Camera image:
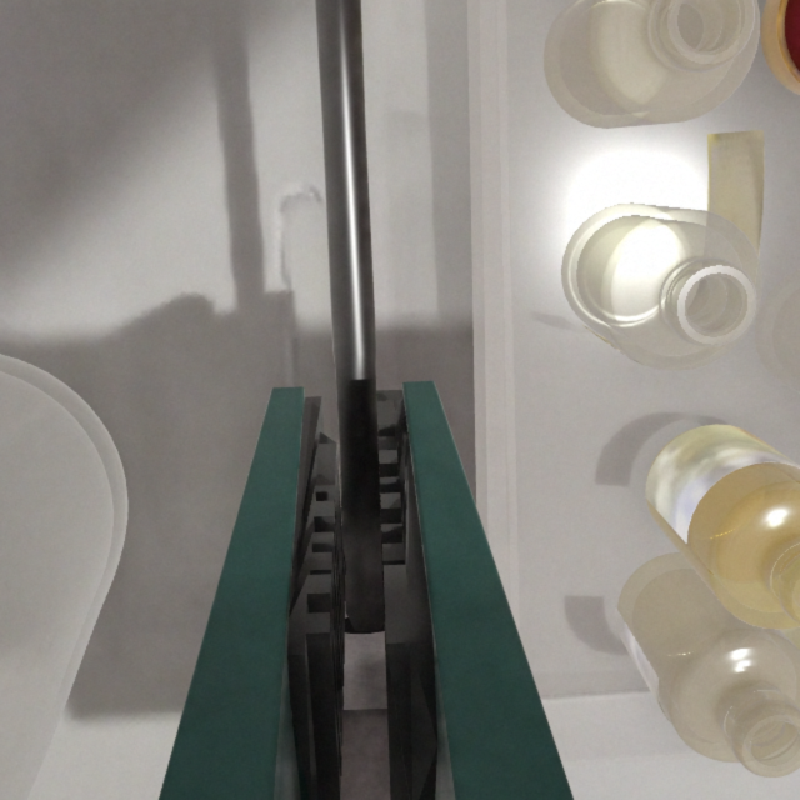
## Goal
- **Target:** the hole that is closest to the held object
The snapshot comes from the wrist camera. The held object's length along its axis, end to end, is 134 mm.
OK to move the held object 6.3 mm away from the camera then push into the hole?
Yes. It's already straight, so go ahead.
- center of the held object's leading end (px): (368, 629)
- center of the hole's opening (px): (369, 623)
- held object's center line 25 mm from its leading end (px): (360, 461)
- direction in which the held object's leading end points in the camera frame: [0.03, 0.96, 0.27]
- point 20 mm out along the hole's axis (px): (363, 495)
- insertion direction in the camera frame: [0.04, 0.97, 0.25]
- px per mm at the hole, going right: 6.8
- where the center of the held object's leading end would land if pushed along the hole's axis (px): (369, 644)
